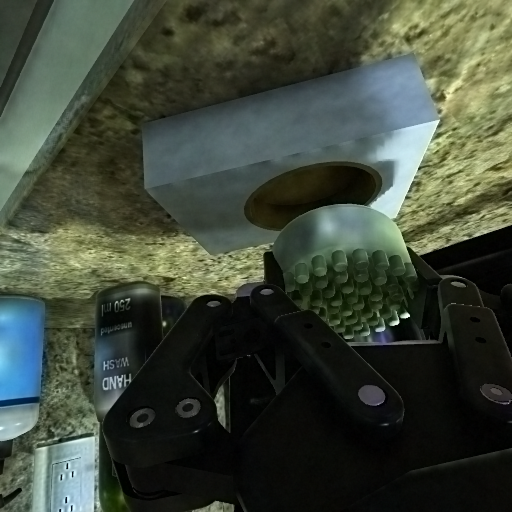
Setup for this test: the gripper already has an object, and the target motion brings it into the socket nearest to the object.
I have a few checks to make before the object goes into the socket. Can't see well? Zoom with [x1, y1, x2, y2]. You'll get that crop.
[190, 80, 460, 350]
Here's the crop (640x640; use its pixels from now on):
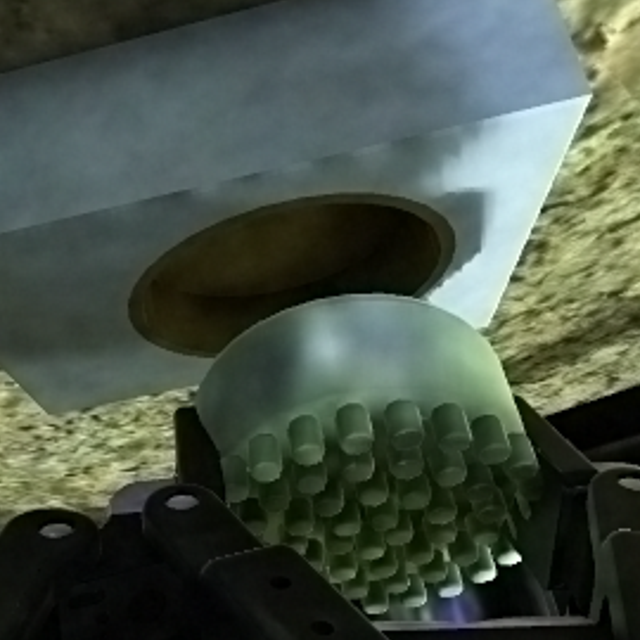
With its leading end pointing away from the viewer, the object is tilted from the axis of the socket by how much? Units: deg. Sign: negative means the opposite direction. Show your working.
If it were straight, the object would be seen about 71° from end-on
It's seen about 51° from end-on
Its rear end leans 71 - 51 = 20° toward the viewer, so its leading end points away from the viewer
Final answer: 20
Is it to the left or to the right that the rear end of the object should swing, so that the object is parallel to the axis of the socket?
Right
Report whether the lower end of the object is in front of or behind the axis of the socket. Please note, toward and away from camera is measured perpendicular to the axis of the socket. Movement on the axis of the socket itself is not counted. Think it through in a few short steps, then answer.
Leading end at (339, 393), socket at (288, 290)
Gap along the axis ≈ 22.8 mm
Pushed straight in, it lands at (317, 295)
Its miss has a component of 12.0 px away from the viewer
Scale that way ≈ 2.07 px/mm
Offset = 12.0 / 2.07 = 5.8 mm
Final answer: Behind
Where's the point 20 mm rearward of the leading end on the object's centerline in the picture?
(355, 474)
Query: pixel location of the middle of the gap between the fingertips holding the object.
(340, 438)
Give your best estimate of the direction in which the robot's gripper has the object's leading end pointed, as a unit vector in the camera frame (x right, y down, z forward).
[-0.01, -0.78, 0.63]
